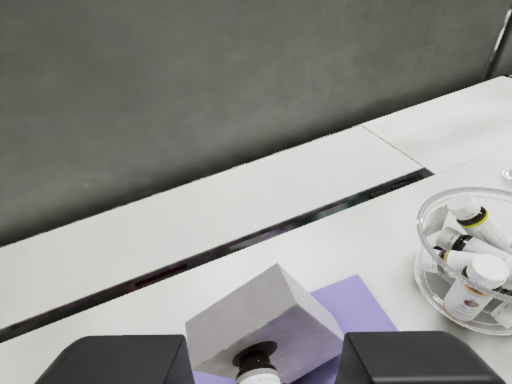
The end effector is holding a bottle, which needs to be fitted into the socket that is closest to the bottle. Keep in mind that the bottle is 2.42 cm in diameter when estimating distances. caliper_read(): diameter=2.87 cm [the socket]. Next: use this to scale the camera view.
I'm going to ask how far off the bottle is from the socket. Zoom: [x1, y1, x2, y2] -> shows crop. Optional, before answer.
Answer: [190, 274, 300, 384]
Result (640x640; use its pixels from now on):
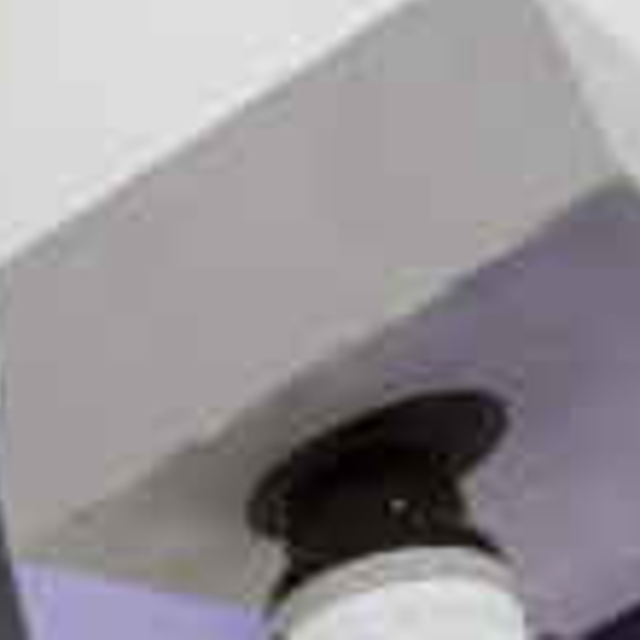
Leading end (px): (370,494)
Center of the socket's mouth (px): (379,467)
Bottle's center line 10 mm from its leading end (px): (388,604)
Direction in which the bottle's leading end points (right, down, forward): [-0.18, -0.52, 0.83]
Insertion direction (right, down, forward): [-0.32, -0.59, 0.74]
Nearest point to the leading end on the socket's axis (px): (386,489)
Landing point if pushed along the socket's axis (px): (364,473)
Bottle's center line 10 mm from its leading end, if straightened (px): (403,604)
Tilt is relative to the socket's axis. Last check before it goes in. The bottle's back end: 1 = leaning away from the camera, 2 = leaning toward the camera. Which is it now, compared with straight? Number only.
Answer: 2
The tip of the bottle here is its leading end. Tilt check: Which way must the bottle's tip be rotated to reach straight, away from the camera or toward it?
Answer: The tip must be rotated 7° toward the camera.
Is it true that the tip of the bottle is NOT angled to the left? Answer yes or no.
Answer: yes
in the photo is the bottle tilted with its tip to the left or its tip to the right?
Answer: right
